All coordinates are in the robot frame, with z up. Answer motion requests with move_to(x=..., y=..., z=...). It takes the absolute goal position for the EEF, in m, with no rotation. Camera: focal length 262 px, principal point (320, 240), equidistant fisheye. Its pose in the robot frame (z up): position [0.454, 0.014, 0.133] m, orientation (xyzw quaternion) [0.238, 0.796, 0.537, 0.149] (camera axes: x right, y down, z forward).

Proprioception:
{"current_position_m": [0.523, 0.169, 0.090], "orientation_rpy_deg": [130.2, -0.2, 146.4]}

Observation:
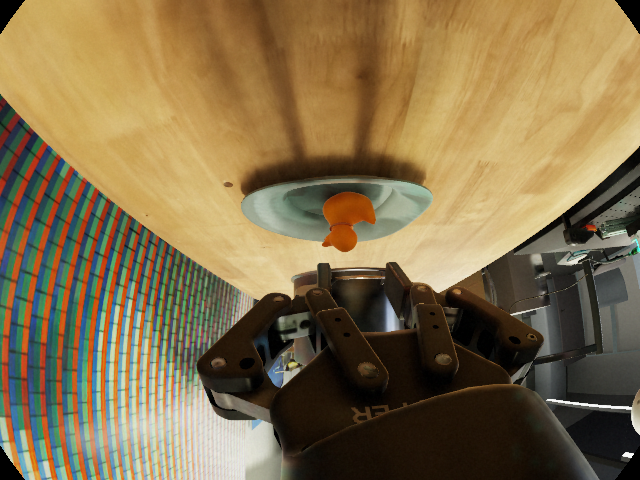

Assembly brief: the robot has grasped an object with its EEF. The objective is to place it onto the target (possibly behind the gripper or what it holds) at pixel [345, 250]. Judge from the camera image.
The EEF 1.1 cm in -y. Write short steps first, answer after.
Now at [0.523, 0.169, 0.090]
Move by [0.000, -0.011, 0.000]
x: 0.523 + 0.000 = 0.523
y: 0.169 - 0.011 = 0.158
z: 0.090 + 0.000 = 0.090
Final answer: move_to(x=0.523, y=0.158, z=0.090)
